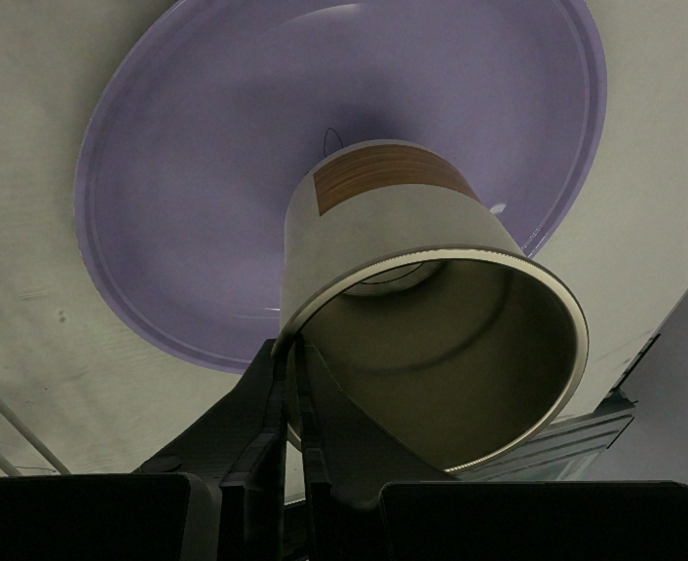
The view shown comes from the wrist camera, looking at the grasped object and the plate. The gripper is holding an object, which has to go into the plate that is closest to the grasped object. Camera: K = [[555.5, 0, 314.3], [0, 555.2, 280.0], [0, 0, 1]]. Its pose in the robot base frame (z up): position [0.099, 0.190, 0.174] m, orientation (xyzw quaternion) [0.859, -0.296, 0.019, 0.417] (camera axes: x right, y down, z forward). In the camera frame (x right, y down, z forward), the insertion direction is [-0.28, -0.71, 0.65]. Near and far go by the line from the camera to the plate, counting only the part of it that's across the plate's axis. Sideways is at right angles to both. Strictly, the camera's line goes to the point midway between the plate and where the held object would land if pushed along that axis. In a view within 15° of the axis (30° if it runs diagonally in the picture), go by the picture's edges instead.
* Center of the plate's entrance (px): (358, 219)
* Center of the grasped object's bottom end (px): (376, 225)
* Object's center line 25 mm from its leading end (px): (388, 263)
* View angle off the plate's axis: 46°
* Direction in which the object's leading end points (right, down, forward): [-0.07, -0.57, 0.82]
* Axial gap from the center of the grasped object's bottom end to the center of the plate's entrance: 9.0 mm
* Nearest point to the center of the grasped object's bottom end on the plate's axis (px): (367, 235)
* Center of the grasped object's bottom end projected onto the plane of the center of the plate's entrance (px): (367, 209)
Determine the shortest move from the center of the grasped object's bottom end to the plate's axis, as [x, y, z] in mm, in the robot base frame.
[-4.8, -1.7, 0.0]
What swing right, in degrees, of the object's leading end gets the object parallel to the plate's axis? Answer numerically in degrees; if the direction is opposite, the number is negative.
-6
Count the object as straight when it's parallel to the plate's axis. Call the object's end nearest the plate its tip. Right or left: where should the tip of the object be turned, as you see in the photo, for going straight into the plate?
left
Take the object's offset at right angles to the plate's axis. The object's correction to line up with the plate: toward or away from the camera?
Away
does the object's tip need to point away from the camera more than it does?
no
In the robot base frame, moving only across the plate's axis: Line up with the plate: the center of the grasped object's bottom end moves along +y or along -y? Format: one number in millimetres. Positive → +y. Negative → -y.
-1.7
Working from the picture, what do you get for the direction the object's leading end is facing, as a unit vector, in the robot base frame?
[0.07, -0.29, -0.96]
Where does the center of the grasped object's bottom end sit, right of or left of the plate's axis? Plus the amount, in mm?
4.5 mm right
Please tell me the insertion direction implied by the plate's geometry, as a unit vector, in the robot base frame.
[0.00, 0.00, -1.00]
